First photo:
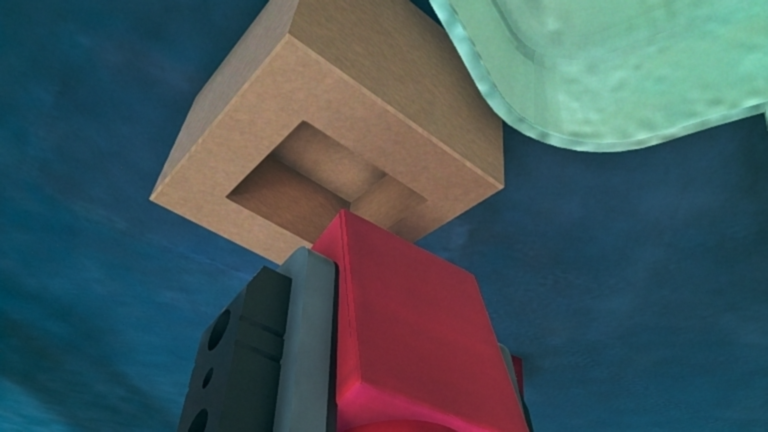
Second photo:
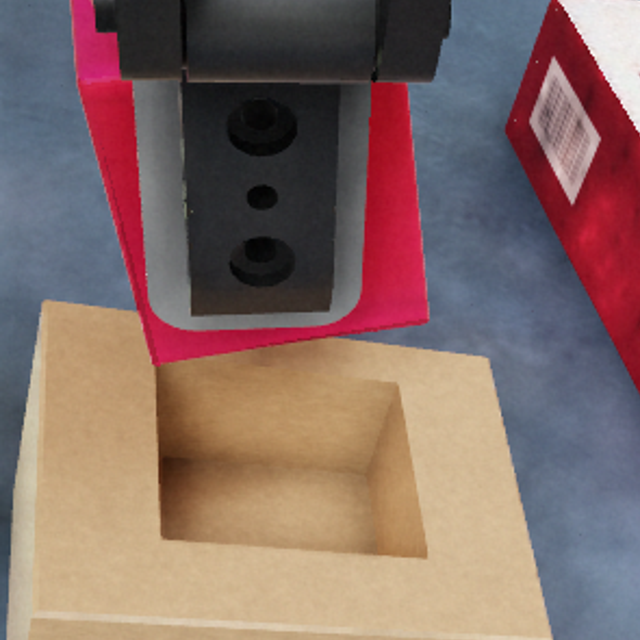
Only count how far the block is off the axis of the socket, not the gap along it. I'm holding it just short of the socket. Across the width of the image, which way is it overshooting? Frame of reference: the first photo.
To the right.
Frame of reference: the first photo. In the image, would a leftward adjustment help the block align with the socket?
Yes
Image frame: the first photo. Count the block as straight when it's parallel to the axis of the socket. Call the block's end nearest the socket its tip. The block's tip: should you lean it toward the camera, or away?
toward
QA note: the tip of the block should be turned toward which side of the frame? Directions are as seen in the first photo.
Right
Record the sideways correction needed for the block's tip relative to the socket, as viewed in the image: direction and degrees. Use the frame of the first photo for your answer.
Right, 9.7°
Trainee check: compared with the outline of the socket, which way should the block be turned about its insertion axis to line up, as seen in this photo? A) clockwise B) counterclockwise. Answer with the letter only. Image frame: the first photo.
A
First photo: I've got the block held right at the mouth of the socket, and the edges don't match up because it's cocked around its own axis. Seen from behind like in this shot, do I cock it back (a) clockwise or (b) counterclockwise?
a
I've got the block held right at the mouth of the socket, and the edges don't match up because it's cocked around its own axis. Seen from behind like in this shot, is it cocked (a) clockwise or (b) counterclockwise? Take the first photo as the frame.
b
